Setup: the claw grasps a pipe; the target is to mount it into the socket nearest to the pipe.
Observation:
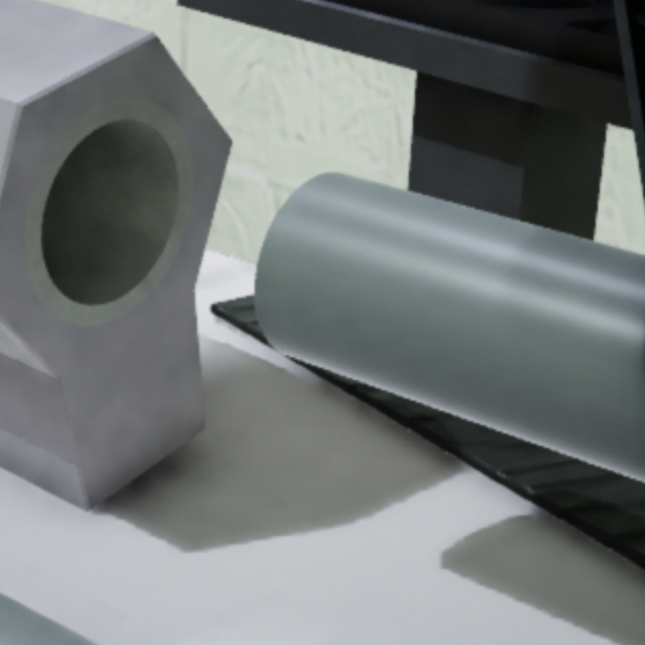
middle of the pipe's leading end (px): x=314, y=264
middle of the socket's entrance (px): x=112, y=213
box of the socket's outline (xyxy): [41, 119, 178, 304]
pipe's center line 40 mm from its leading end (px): x=564, y=342
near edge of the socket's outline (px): x=49, y=191
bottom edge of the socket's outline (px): x=79, y=303
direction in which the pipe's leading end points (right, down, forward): [-0.73, -0.26, 0.63]
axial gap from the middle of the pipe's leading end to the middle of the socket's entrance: 29 mm
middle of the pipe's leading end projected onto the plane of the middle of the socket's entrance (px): x=163, y=210
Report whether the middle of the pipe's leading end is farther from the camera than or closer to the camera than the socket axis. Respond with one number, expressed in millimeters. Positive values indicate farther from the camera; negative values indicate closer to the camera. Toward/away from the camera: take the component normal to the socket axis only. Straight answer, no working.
11
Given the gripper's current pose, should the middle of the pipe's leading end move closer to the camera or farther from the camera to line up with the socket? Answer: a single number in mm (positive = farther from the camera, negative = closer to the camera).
-11
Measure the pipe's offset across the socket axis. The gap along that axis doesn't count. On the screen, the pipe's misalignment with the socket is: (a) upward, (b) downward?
(a) upward
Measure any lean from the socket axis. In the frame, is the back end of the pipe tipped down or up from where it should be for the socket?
up
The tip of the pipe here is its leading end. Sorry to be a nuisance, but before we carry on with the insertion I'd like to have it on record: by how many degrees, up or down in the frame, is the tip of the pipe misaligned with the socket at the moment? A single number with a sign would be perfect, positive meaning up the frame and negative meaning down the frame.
-2°
